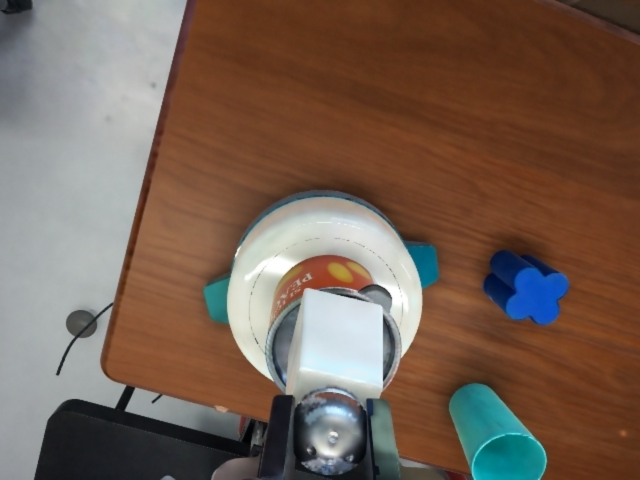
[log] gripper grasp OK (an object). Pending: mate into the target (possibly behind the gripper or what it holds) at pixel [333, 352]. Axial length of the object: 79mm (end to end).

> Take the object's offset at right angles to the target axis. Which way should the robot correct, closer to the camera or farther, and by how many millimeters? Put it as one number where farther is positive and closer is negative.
+14.7 mm
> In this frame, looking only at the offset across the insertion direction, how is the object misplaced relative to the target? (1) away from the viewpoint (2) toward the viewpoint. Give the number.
2
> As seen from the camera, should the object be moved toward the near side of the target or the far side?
far
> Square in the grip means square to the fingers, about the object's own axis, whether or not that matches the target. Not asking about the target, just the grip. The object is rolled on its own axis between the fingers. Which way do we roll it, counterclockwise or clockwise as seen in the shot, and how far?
Counterclockwise, 12°
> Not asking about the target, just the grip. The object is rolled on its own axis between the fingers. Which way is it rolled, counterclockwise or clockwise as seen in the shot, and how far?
Clockwise, 12°
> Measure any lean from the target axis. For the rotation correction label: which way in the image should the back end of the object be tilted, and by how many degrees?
Right, 5°
